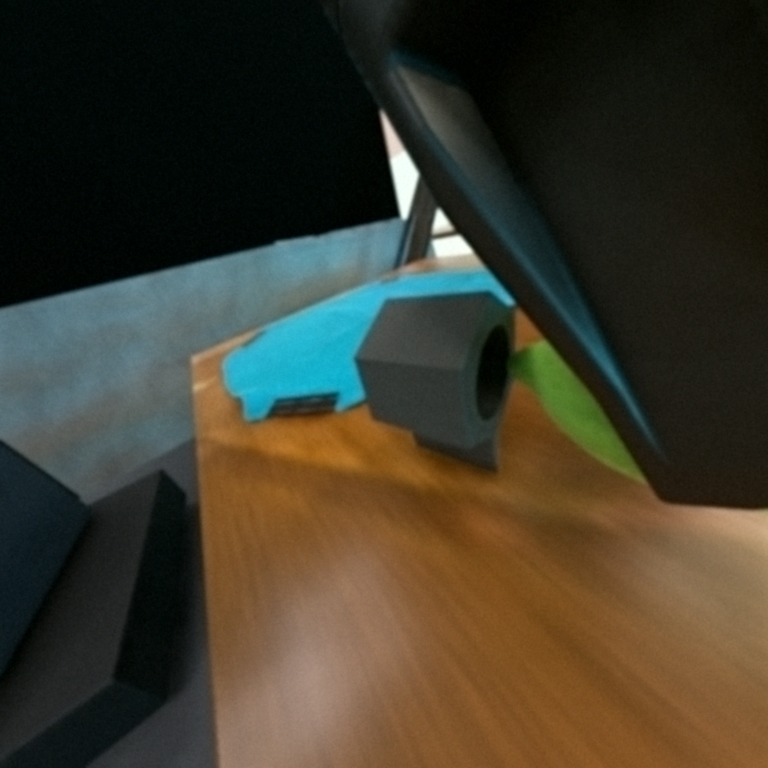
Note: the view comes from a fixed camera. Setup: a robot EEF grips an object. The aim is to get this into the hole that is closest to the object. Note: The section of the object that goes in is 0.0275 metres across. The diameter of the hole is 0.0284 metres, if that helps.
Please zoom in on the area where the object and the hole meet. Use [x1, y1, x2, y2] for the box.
[430, 290, 610, 470]
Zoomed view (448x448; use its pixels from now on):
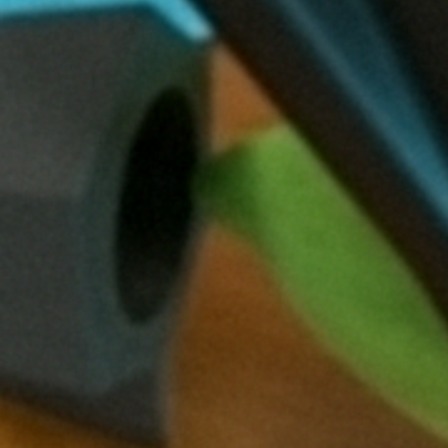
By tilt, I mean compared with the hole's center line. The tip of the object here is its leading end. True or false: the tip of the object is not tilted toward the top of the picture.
False
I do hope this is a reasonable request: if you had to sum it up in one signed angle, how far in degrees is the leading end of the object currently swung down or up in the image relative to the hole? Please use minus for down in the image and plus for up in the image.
+2°
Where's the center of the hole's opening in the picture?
[161, 208]
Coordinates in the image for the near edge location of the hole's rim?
[116, 206]
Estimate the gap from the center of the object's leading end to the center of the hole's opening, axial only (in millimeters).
1 mm
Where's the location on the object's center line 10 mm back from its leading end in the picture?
[286, 192]
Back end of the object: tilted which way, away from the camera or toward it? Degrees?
Away from the camera, 3°
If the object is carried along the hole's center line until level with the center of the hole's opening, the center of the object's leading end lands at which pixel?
[178, 179]
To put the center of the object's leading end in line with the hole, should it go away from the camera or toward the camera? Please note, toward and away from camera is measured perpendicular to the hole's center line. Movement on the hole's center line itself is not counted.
toward
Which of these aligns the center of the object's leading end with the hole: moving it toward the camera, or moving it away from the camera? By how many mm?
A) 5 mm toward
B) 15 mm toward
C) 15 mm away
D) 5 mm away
A
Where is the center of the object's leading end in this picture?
[191, 180]
